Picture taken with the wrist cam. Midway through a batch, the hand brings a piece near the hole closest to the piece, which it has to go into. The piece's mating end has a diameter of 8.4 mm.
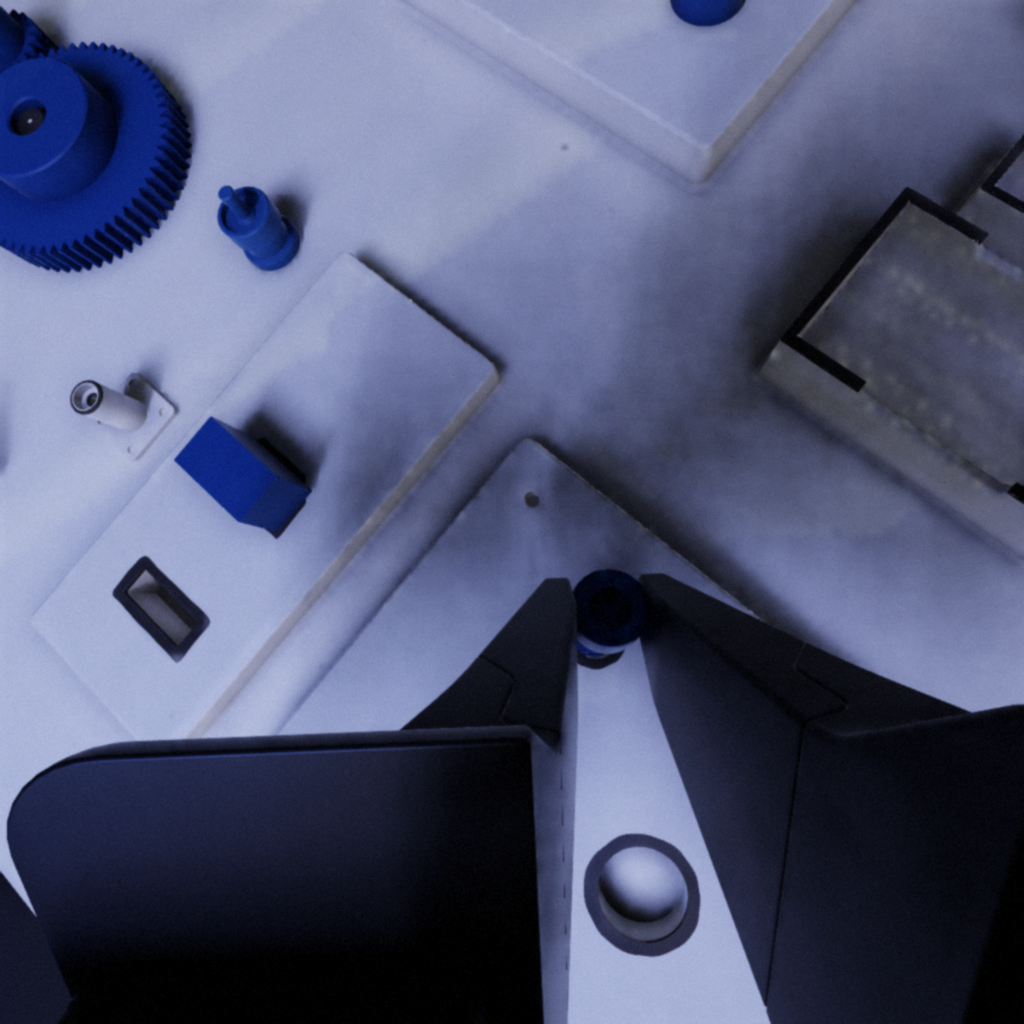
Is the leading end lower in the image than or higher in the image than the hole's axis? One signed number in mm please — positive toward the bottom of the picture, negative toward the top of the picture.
0
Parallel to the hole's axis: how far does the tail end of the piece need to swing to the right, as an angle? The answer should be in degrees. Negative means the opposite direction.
-6
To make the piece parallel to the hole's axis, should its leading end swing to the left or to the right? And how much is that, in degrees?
right, 6°
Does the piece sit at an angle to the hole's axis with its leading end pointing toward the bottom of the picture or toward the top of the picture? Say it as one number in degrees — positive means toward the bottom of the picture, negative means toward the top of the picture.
+11
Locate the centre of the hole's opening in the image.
(595, 637)
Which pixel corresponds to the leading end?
(593, 637)
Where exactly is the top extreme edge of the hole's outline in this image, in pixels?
(595, 615)
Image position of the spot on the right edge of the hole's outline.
(617, 637)
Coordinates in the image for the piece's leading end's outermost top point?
(592, 616)
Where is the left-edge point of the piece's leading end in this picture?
(572, 636)
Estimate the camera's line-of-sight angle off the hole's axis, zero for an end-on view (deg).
3°
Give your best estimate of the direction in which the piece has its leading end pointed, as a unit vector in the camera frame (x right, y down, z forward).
[0.04, 0.34, 0.94]
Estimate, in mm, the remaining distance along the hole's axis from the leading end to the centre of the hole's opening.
Hard to tell from nearly end-on: about 0 to 8 mm. A side view would help.
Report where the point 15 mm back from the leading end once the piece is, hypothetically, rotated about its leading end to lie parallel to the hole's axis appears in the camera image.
(591, 640)
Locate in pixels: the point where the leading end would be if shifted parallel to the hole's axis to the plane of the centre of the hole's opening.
(593, 636)
